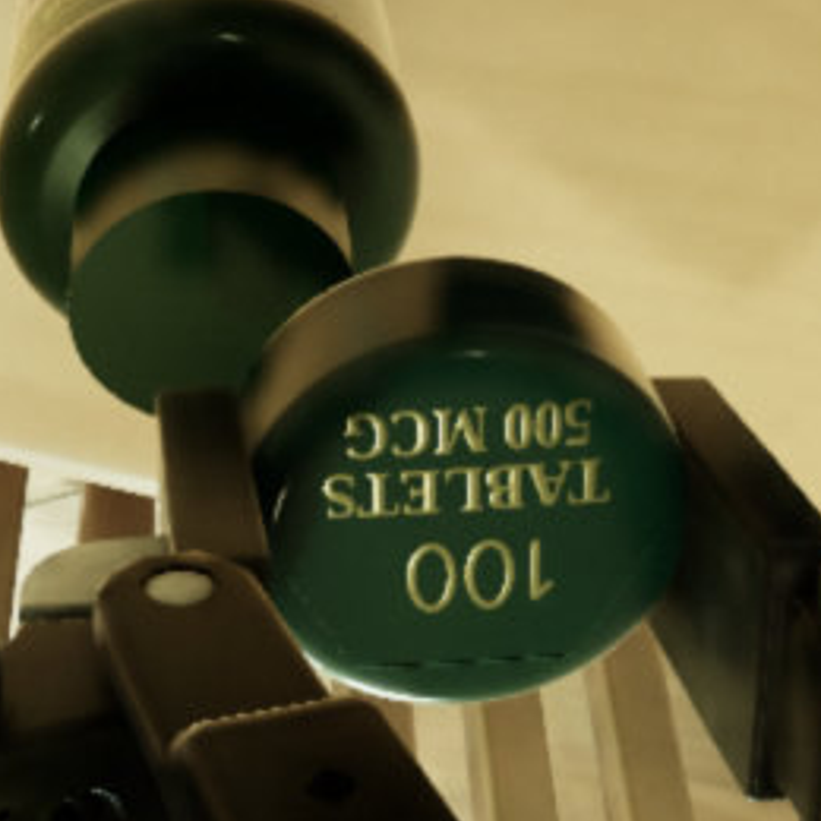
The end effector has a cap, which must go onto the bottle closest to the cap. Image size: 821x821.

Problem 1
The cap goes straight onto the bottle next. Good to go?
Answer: No. Tilt the cap's rear end 5° away from the camera, pivoting on its leading end. Shift the cap 20.6 mm left. Then guide it straight on.
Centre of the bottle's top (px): (213, 313)
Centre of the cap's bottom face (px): (439, 436)
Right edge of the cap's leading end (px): (650, 409)
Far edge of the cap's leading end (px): (455, 600)
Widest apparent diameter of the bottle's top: 292 px
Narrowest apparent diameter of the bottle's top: 235 px
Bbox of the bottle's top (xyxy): [68, 189, 360, 425]
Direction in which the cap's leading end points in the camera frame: [-0.01, -0.44, 0.90]
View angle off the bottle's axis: 36°
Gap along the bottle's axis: 23.7 mm
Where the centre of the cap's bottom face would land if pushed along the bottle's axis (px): (408, 288)
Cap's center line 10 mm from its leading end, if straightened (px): (455, 509)
